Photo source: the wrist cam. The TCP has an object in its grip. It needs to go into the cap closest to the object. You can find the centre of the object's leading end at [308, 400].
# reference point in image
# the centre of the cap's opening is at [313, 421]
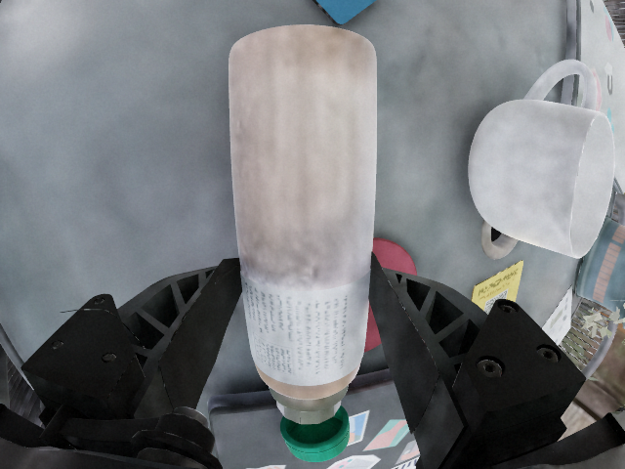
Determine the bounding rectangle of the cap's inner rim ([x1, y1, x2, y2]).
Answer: [285, 401, 343, 443]
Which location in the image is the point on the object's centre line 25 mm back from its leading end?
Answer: [307, 368]
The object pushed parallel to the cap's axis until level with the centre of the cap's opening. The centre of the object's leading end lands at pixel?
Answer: [314, 421]
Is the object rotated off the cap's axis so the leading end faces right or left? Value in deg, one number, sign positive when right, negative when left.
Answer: -7.6
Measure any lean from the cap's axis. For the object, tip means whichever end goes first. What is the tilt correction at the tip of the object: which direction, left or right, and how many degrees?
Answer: Right, 7.6°
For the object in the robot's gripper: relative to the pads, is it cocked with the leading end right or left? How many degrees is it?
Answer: right, 1.1°
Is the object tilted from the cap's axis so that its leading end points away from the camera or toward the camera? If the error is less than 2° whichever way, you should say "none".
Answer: away
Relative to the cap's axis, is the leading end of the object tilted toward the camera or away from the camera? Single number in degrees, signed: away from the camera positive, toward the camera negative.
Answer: 4.7
